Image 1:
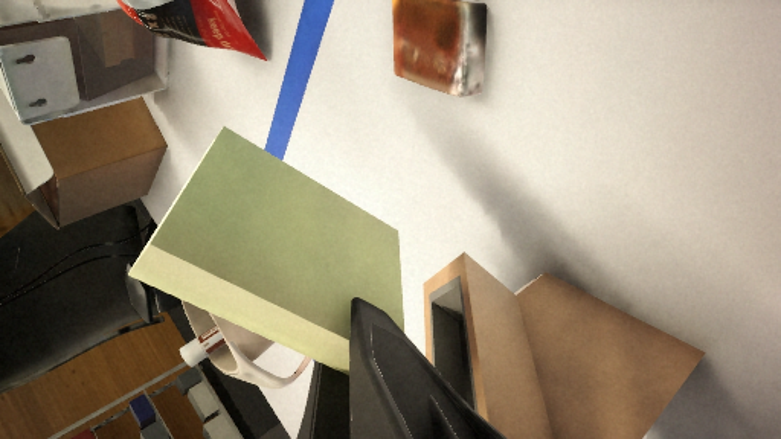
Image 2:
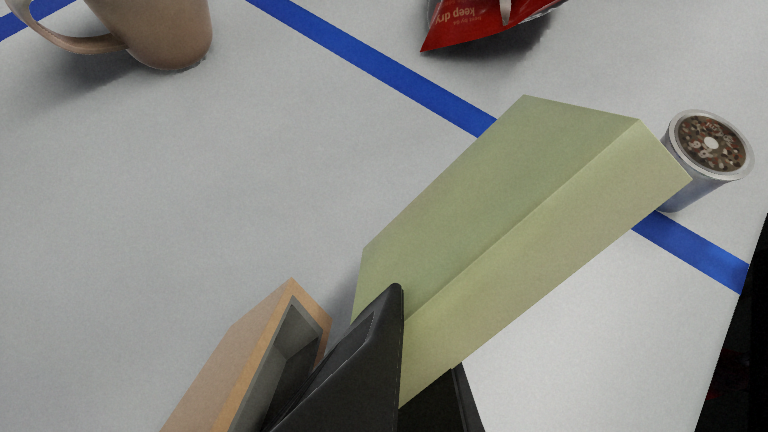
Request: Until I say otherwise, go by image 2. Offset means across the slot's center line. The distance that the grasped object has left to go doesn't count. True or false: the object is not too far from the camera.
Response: False
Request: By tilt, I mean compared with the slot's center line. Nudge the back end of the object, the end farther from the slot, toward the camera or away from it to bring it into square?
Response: Away from it
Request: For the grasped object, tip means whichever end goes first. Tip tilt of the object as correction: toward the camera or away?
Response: As correction, the tip should be tilted 3.7° toward the camera.
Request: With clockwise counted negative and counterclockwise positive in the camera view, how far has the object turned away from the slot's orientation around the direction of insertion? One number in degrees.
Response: +1.8°
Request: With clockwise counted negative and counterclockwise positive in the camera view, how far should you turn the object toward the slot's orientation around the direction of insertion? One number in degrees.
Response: -1.8°
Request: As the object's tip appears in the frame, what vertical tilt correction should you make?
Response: Tip tilted up
